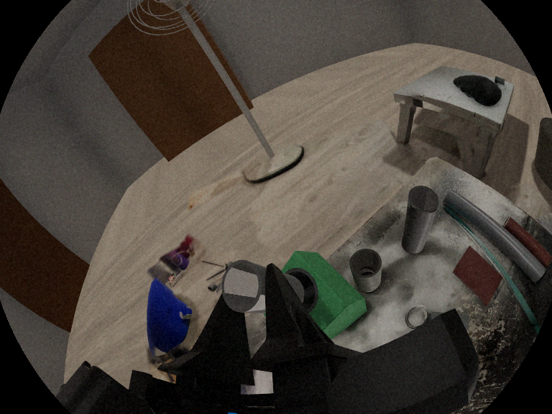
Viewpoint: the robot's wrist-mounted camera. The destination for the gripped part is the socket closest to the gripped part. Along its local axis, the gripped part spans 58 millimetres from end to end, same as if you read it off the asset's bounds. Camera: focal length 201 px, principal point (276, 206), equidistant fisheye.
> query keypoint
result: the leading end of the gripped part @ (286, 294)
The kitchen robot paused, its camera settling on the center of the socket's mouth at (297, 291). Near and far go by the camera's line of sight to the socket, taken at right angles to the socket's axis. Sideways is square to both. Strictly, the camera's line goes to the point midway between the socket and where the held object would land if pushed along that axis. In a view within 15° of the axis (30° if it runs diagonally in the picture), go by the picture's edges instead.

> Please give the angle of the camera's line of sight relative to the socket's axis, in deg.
39 degrees
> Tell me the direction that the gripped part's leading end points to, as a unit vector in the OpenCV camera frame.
[0.54, 0.43, 0.73]
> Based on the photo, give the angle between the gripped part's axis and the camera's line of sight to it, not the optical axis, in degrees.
30 degrees
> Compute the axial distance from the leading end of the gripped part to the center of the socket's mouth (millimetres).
17.2 mm
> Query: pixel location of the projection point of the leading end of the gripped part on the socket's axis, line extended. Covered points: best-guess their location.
(284, 293)
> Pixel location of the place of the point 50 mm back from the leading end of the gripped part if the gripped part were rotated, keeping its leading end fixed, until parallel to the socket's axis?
(236, 298)
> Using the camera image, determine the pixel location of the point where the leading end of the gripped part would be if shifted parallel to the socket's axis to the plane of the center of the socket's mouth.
(298, 292)
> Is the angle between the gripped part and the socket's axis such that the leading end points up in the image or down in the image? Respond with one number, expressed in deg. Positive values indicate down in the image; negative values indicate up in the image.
8
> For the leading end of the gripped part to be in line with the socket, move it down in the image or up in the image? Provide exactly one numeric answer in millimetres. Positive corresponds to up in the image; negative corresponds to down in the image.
0.8
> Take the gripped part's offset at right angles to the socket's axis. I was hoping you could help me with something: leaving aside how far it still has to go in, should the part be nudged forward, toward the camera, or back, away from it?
back
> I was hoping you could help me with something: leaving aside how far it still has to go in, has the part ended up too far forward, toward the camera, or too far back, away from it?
forward
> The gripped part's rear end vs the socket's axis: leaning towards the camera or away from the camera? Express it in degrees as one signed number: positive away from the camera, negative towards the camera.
-13
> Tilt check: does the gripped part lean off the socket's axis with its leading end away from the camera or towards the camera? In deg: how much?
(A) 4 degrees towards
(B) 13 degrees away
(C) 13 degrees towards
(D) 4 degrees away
B
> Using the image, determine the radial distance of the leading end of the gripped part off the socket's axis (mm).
2.0 mm
